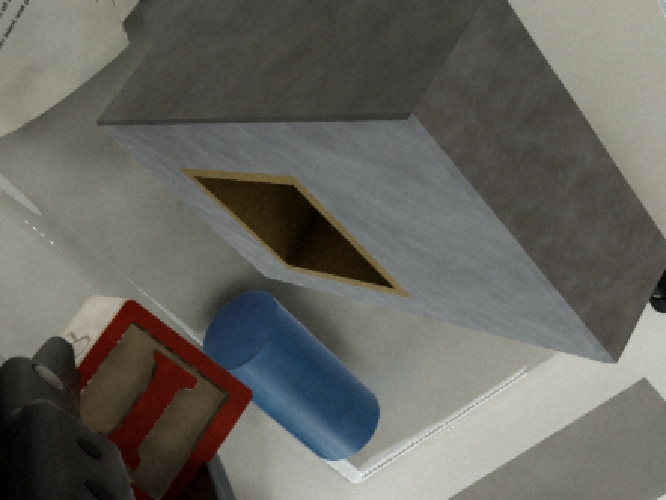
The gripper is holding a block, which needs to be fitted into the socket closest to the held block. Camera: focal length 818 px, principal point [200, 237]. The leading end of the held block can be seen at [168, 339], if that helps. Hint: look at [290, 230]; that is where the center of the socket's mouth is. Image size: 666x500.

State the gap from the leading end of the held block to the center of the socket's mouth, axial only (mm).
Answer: 30
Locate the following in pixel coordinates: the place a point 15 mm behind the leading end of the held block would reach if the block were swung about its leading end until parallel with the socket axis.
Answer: [124, 405]
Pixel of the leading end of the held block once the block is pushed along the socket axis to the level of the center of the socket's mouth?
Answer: [249, 216]
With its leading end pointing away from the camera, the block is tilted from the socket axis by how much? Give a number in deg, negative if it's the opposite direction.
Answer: 1
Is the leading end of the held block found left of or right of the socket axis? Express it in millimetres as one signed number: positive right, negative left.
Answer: -8
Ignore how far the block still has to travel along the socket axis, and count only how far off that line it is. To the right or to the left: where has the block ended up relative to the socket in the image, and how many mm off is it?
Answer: To the left, 8 mm
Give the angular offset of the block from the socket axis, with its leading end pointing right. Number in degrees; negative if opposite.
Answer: 1
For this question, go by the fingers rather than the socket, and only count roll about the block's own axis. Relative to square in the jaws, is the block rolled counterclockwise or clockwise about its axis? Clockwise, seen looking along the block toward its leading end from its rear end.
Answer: Clockwise
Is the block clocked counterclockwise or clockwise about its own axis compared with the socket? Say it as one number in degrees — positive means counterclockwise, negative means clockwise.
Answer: 15
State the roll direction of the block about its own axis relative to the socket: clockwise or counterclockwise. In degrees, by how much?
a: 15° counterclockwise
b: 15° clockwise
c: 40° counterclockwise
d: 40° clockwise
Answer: a
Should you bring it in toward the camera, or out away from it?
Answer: In toward the camera
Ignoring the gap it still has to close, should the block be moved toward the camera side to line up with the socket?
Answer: Yes
